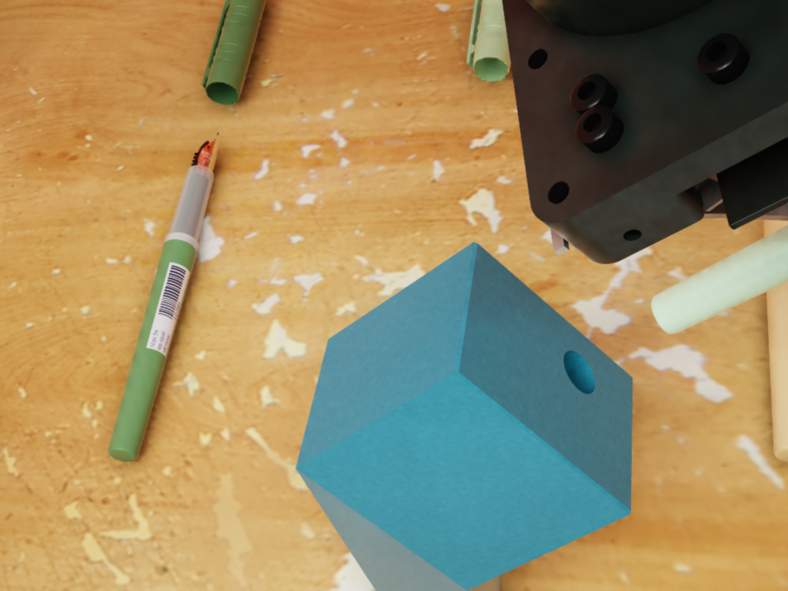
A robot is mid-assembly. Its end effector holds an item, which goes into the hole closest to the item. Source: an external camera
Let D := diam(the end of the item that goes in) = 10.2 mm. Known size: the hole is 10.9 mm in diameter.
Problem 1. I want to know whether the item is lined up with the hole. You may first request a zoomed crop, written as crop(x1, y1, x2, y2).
crop(438, 110, 788, 460)
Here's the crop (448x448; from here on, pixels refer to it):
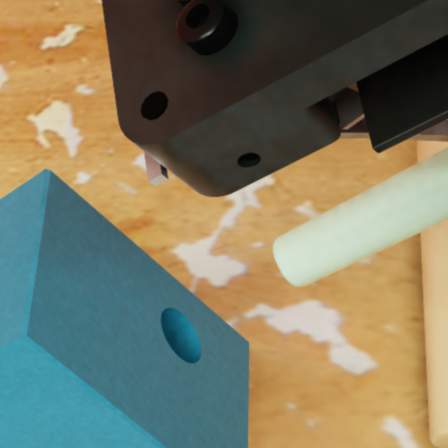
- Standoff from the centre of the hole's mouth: 25 mm
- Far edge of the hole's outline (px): (194, 328)
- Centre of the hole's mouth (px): (181, 335)
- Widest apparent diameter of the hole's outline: 62 px
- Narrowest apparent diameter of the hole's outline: 30 px
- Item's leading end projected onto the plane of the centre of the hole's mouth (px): (173, 327)
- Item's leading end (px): (285, 264)
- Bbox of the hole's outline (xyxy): [160, 307, 201, 363]
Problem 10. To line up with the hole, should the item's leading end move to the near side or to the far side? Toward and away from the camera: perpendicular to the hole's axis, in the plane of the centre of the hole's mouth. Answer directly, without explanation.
Far side
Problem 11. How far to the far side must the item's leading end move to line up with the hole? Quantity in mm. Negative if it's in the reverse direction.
1
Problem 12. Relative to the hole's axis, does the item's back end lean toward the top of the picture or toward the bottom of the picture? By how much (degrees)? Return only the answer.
Down, 3 degrees
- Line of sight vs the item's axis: 69 degrees
